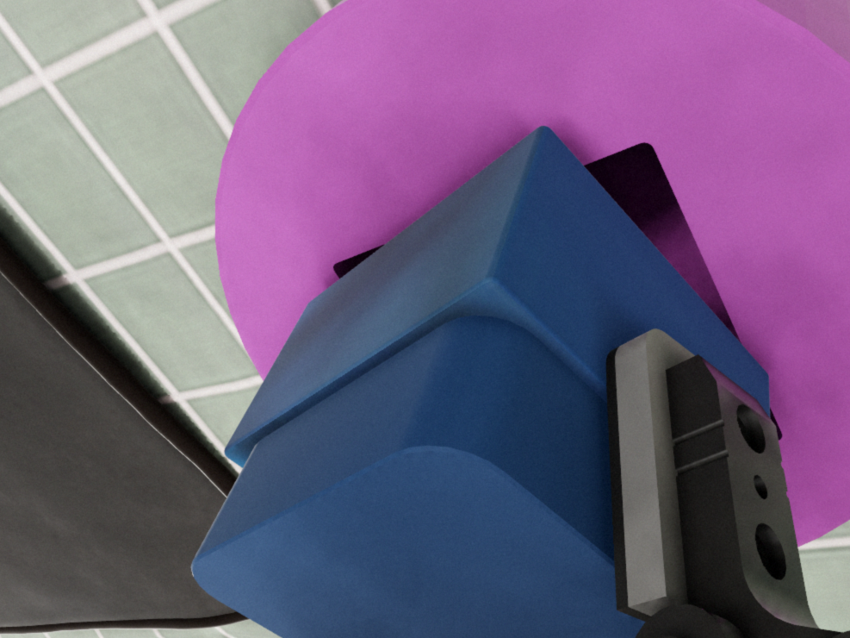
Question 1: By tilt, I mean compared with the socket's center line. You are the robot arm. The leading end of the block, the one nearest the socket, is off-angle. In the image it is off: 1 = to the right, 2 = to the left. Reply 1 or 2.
2
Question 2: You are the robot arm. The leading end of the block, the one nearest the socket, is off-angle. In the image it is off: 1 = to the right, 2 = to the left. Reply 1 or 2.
2
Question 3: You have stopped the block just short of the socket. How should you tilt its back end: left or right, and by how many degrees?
Left, 4°
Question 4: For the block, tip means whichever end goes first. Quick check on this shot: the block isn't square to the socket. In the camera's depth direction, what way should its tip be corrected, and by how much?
Away from the camera, 3°
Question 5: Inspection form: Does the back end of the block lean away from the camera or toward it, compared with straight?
The back end leans 3° away from the camera.
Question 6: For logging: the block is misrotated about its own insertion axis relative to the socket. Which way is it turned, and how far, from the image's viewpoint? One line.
counterclockwise 13 degrees
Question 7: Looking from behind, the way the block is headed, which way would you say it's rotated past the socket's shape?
Counterclockwise.
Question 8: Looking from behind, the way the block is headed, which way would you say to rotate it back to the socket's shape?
Clockwise.
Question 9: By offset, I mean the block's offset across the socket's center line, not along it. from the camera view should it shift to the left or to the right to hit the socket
to the right
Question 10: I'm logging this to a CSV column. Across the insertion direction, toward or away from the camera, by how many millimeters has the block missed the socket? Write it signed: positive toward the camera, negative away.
3.8
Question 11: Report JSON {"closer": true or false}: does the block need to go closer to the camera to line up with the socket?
{"closer": false}
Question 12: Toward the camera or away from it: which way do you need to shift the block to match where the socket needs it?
Away
